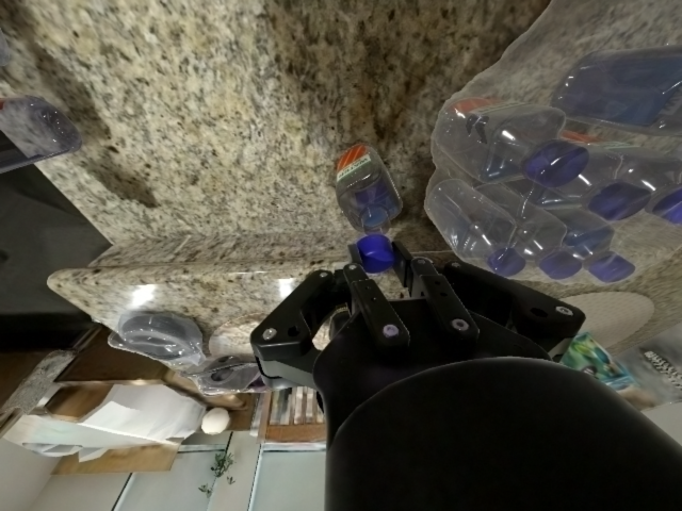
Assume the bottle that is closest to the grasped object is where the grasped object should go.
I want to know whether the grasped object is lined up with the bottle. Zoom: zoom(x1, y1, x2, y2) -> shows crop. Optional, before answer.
zoom(320, 190, 430, 300)
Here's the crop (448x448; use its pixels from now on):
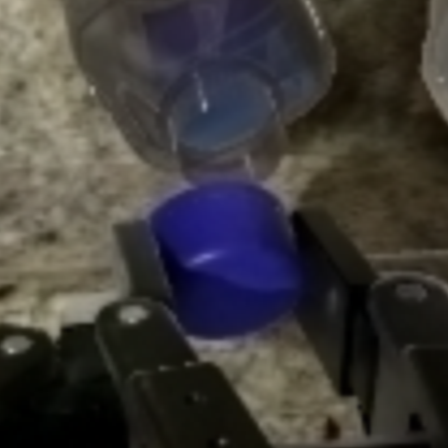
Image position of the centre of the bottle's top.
(231, 149)
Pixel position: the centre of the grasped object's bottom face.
(213, 233)
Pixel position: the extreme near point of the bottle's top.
(219, 103)
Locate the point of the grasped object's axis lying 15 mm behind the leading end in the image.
(226, 290)
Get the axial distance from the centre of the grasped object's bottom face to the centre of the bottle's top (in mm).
26.7 mm
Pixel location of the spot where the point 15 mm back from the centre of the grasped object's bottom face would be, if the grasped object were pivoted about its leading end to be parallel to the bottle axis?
(225, 281)
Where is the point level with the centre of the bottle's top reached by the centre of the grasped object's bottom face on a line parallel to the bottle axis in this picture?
(196, 160)
